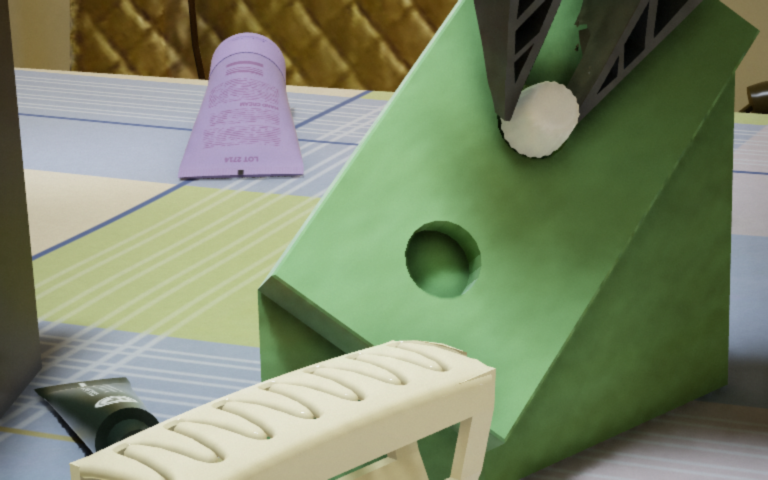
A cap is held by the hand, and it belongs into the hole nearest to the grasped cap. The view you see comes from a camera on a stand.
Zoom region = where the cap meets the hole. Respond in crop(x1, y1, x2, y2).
crop(440, 50, 600, 210)
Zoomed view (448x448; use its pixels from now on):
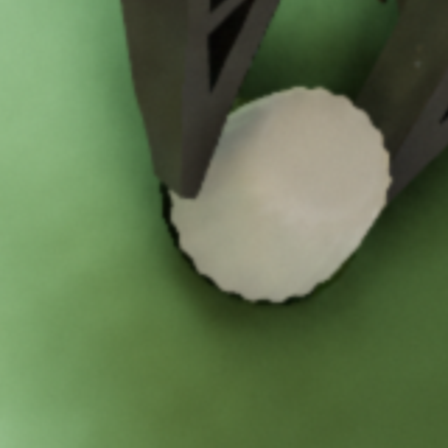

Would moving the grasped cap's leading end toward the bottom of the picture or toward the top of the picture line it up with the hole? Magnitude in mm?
1.4 mm up

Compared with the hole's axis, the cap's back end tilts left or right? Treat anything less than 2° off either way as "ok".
ok

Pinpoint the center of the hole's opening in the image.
[263, 201]

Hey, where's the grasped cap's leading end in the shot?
[260, 209]

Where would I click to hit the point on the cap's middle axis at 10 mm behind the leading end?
[304, 173]

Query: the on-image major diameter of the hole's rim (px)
216

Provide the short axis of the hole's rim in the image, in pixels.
192

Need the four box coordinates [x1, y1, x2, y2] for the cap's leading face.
[169, 116, 351, 302]

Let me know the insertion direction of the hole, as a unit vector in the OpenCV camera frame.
[-0.28, 0.25, 0.93]

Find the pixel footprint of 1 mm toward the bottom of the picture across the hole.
11.8

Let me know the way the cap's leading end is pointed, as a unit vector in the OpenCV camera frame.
[-0.28, 0.23, 0.93]

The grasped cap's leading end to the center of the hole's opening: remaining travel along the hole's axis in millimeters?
2.1 mm

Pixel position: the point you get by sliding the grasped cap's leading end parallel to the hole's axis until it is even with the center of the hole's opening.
[251, 217]

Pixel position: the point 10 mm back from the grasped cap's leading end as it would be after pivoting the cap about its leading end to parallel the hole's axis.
[304, 171]

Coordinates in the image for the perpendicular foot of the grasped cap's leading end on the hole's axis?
[272, 193]
